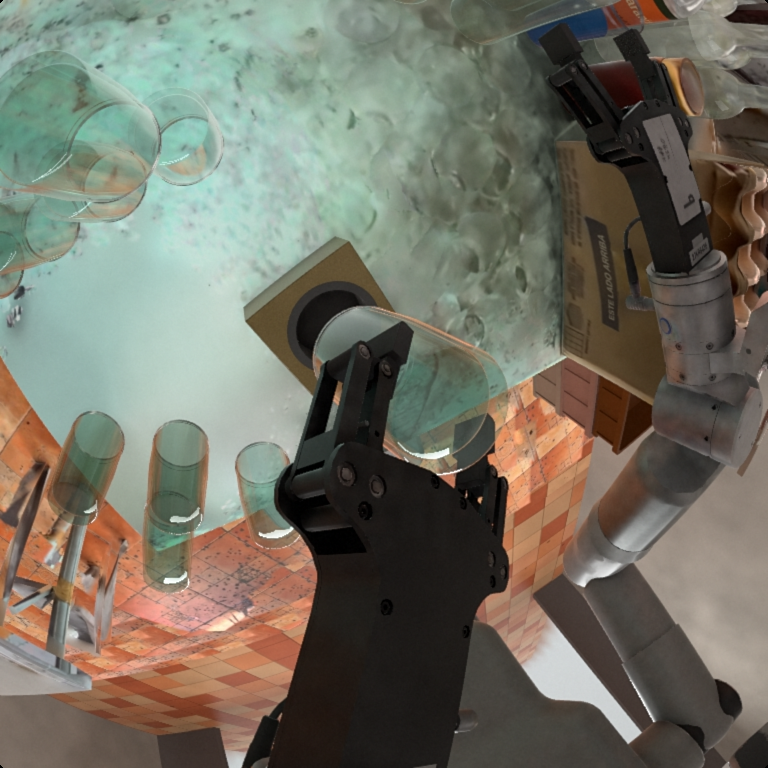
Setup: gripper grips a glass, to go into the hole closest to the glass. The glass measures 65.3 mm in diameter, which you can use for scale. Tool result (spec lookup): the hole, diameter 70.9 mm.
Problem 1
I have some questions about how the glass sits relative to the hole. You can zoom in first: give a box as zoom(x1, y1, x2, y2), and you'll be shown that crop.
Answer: zoom(160, 180, 590, 610)
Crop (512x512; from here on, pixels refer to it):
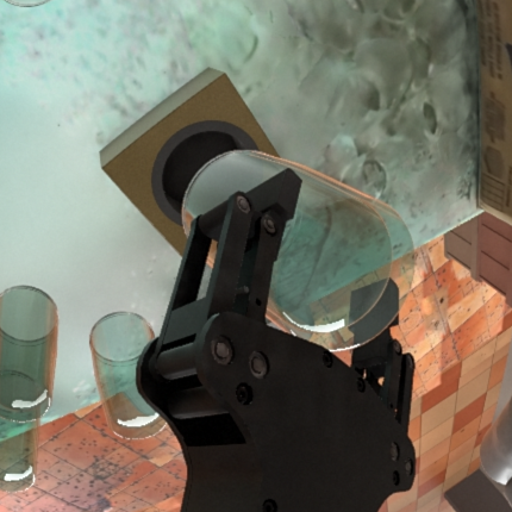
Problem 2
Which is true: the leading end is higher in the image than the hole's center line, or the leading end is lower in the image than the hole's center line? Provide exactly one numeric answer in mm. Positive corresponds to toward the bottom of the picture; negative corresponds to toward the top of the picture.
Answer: -15.8
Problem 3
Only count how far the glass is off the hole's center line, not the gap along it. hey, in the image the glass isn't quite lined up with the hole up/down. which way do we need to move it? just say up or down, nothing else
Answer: down
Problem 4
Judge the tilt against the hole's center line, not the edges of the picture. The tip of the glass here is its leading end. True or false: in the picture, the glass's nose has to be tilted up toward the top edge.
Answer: True
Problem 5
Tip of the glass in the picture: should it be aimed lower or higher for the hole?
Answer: higher
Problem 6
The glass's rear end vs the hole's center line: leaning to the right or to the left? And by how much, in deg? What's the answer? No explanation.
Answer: 0 deg
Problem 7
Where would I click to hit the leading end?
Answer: [241, 210]
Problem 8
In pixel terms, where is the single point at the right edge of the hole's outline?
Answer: [253, 171]
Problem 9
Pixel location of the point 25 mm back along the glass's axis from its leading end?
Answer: [257, 220]
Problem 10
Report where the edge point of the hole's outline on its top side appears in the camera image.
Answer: [206, 131]
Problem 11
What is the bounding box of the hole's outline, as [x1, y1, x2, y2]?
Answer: [162, 130, 253, 220]
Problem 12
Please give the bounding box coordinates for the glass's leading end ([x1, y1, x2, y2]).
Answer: [181, 150, 296, 268]
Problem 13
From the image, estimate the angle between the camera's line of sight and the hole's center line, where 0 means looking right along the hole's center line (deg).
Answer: 24
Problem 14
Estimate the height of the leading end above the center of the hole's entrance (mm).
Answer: 100.4
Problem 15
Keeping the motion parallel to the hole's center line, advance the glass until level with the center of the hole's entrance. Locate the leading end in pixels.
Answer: [196, 158]
